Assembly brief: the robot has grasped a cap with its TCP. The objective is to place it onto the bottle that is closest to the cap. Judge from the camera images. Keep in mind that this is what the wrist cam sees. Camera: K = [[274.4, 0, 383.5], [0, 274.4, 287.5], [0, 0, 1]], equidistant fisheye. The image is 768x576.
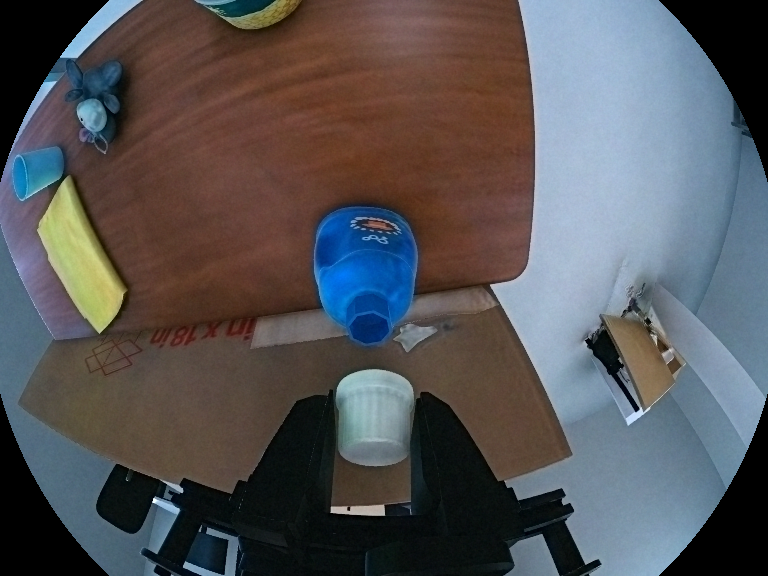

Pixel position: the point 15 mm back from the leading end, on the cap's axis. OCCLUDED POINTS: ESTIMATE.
[374, 430]
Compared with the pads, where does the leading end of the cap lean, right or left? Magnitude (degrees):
0°
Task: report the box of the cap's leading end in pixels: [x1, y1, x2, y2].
[337, 367, 413, 411]
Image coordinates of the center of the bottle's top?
[369, 329]
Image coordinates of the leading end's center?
[375, 392]
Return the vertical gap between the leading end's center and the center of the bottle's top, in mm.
34
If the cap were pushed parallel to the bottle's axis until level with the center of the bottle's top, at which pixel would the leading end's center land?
[371, 328]
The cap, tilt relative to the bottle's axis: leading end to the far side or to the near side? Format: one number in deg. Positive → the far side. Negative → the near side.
0
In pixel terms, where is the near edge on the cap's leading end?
[373, 367]
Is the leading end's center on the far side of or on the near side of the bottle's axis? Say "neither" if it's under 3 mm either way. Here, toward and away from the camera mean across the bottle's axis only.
neither
